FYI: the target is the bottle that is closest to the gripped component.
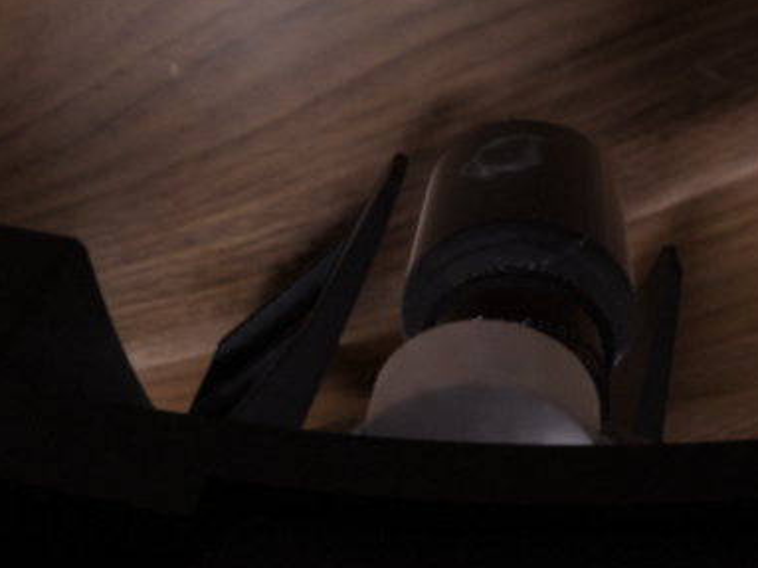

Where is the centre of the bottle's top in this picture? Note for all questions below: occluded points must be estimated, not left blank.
(512, 415)
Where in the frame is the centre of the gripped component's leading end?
(485, 411)
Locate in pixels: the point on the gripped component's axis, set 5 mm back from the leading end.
(483, 428)
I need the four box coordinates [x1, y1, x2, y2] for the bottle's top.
[414, 342, 609, 479]
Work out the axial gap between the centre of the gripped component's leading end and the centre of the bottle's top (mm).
4.0 mm
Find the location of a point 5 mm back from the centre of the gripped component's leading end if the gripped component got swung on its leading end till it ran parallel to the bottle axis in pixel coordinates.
(483, 431)
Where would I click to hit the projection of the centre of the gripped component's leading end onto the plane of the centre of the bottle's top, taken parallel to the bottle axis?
(486, 396)
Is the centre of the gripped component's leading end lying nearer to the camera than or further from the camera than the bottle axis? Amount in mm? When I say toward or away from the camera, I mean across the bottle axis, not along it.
Nearer, 4.1 mm
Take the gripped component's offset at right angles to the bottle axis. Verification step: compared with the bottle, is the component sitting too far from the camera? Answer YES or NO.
NO
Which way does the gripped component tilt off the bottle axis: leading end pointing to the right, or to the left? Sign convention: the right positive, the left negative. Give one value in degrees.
-0.1
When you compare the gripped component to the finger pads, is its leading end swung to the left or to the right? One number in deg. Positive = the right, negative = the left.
+2.6
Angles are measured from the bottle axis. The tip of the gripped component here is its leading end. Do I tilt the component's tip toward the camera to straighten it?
Yes.
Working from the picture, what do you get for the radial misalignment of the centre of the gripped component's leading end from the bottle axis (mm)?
6.1 mm
